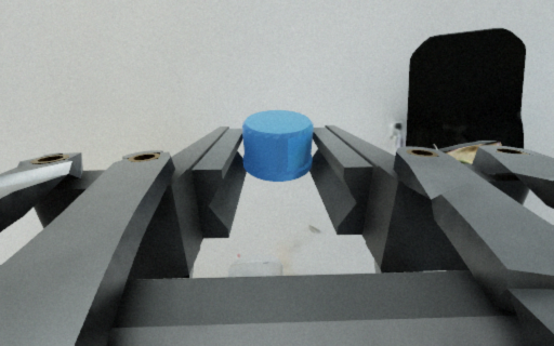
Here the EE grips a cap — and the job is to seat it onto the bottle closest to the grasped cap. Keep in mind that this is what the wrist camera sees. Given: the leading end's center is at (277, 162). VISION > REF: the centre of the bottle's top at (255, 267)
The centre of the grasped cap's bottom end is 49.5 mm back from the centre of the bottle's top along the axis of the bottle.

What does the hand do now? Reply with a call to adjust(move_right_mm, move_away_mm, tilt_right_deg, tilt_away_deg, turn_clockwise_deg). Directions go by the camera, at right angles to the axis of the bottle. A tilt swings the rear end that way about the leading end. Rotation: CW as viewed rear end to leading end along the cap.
adjust(-12.8, -6.1, -1, 27, 0)
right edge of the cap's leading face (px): (311, 160)
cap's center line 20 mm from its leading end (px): (277, 122)
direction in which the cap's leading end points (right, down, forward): [0.00, 0.83, 0.55]
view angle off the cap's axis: 59 degrees
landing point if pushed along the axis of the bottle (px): (281, 259)
